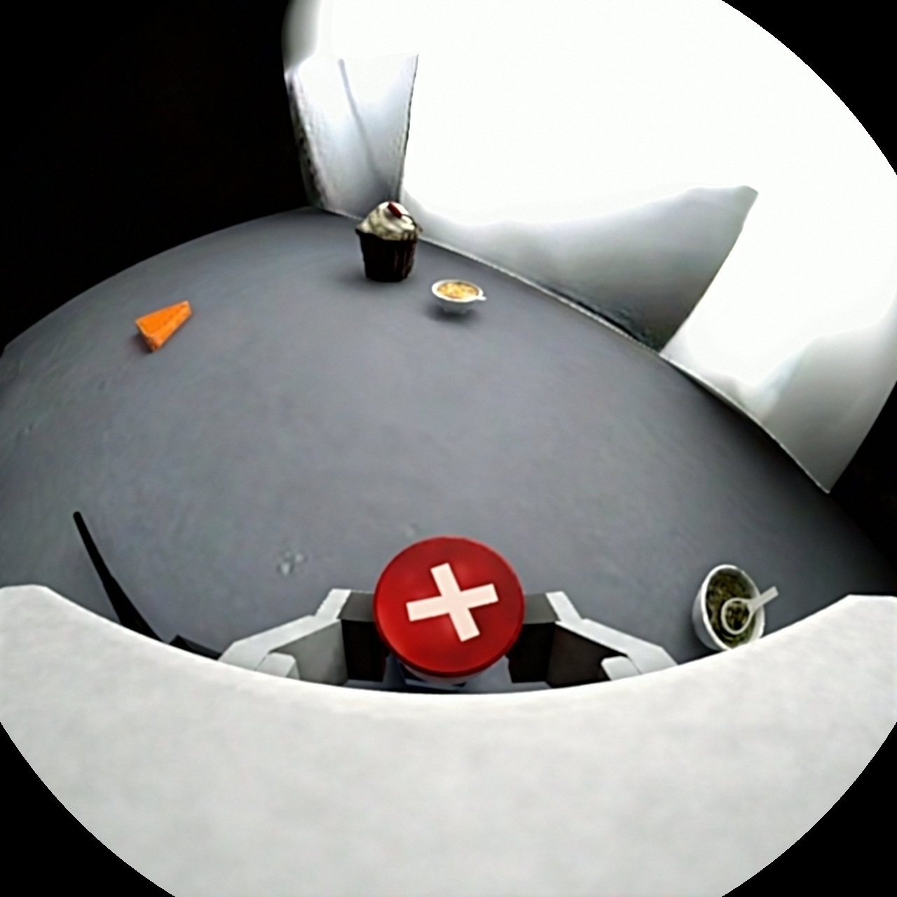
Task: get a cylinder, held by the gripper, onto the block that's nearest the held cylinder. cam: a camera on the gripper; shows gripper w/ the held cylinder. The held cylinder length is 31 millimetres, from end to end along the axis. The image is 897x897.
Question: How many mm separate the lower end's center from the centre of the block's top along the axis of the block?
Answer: Hard to tell from nearly end-on: roughly 4 to 16 mm. A look from the side would help.
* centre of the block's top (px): [441, 636]
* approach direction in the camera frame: [-0.09, 0.64, 0.76]
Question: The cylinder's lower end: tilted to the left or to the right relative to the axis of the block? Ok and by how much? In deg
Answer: right, 5 degrees
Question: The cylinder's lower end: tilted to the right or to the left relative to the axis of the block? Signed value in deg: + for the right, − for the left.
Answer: 5
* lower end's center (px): [447, 631]
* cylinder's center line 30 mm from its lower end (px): [449, 602]
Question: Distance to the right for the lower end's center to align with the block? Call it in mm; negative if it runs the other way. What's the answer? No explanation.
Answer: -1.1
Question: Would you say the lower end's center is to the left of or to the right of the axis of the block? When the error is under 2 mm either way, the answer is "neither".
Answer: neither
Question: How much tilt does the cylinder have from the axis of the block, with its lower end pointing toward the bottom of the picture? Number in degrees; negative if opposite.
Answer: 0
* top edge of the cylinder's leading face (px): [447, 580]
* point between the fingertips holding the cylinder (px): [447, 615]
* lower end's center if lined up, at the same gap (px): [443, 632]
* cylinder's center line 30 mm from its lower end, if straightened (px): [460, 603]
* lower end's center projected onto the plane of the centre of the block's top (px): [445, 635]
